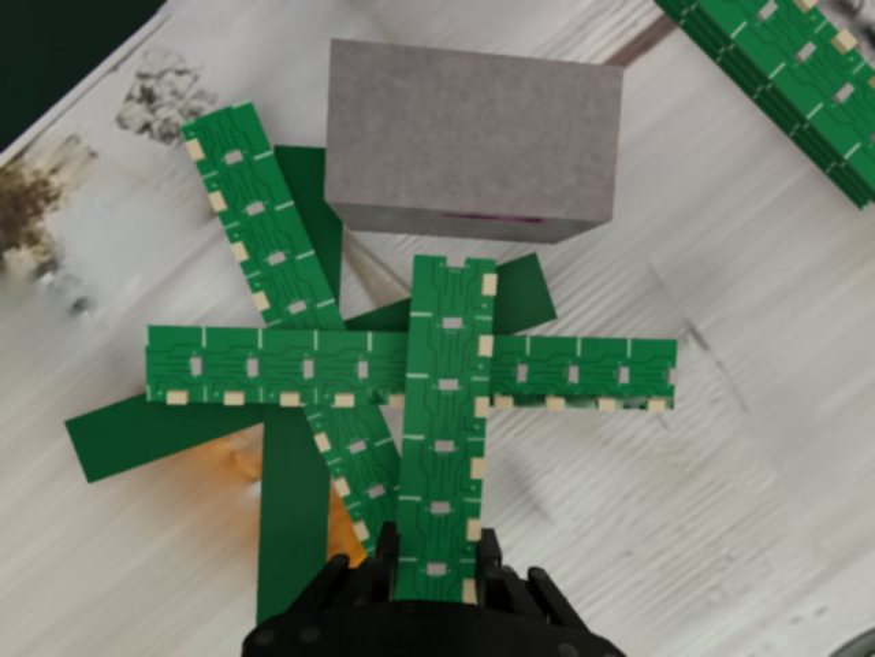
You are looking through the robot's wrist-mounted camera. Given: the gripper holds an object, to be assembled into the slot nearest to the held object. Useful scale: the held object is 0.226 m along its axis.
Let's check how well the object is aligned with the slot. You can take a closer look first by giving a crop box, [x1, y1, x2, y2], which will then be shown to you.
[280, 170, 660, 550]
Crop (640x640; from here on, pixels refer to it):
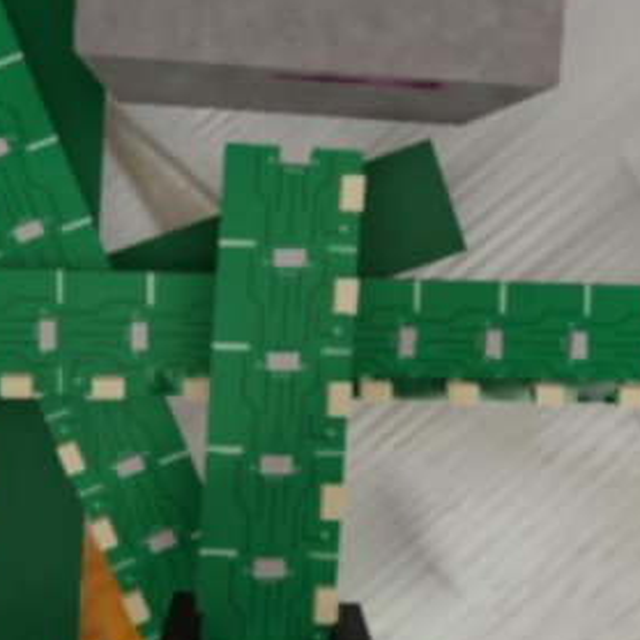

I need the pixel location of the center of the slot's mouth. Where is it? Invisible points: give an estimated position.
(358, 80)

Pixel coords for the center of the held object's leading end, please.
(294, 145)

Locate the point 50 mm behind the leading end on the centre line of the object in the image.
(281, 373)

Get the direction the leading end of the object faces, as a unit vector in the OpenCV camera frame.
[0.06, -1.00, 0.01]

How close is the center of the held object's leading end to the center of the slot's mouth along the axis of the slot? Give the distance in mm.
11.5 mm

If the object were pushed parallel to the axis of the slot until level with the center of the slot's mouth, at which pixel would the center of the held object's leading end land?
(298, 92)

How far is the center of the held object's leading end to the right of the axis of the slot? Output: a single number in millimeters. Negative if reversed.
-12.3

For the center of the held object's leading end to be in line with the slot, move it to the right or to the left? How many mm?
Right, 12.3 mm

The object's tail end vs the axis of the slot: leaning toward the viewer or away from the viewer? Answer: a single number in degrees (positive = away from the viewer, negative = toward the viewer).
-3

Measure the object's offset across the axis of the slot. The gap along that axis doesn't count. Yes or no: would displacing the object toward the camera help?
Yes

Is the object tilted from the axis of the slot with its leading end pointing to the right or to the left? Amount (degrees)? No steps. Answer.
0°
